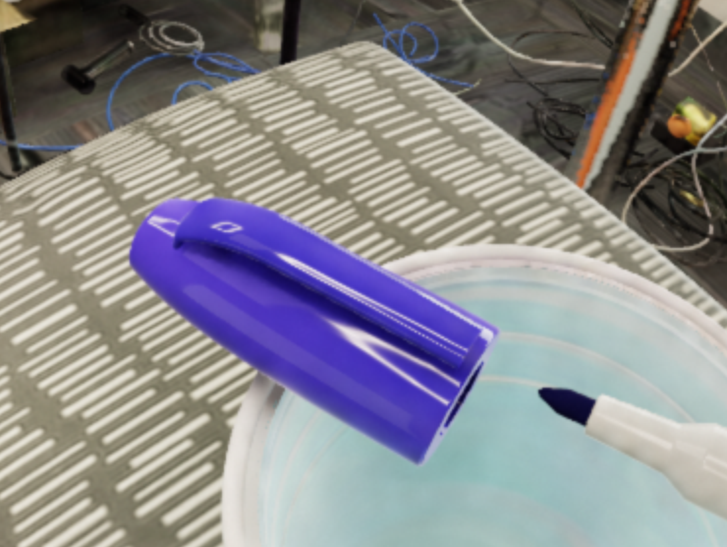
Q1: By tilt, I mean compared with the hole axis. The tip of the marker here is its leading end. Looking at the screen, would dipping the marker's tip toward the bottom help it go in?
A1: No

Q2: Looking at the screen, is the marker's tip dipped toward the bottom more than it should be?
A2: Yes

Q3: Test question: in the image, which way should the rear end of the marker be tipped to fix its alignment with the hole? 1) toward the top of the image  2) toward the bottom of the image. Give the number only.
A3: 2

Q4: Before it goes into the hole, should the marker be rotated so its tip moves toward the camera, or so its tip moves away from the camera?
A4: It should be rotated so its tip moves toward the camera.

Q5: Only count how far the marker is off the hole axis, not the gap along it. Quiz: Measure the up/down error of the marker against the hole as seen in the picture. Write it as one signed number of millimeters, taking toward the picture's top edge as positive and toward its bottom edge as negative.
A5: +5.5 mm

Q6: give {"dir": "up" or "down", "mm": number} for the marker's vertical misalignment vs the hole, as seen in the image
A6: {"dir": "up", "mm": 5.5}

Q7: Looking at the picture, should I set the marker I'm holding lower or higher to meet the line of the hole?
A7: lower
